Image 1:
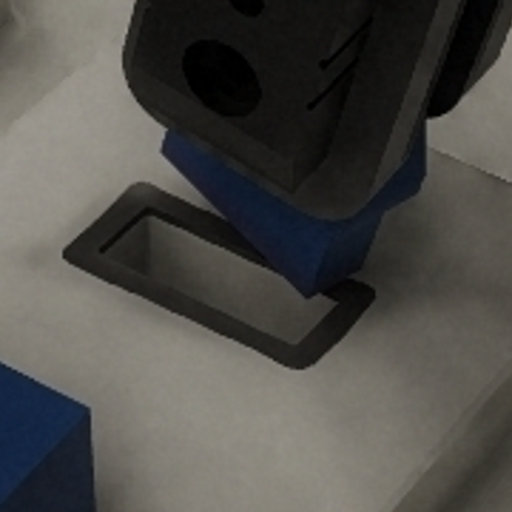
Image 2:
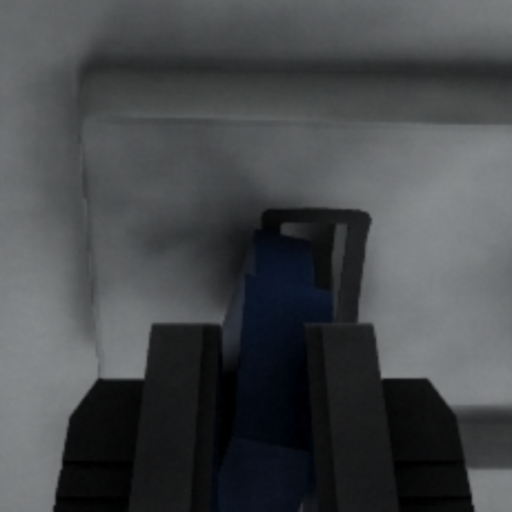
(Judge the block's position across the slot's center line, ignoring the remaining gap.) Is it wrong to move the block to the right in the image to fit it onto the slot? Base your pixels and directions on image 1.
Yes
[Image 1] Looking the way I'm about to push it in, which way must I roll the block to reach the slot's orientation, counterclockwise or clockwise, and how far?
Counterclockwise, 13°.
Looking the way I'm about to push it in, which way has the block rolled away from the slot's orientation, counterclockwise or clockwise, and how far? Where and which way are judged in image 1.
Clockwise, 13°.
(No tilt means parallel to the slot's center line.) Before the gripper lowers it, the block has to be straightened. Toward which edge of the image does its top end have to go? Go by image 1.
Left
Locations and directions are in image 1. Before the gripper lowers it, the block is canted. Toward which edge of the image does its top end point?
Right
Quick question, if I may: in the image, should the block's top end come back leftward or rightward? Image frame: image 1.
It should come back 11° leftward.
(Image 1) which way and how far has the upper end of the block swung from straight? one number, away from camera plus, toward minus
-7°
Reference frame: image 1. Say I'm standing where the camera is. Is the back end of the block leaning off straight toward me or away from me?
Toward
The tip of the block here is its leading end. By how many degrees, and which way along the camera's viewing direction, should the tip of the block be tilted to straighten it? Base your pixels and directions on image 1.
7° toward the camera
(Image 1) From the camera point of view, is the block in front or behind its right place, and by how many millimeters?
Behind, 5 mm
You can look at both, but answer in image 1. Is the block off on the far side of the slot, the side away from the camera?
Yes
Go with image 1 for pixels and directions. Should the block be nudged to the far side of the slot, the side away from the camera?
No
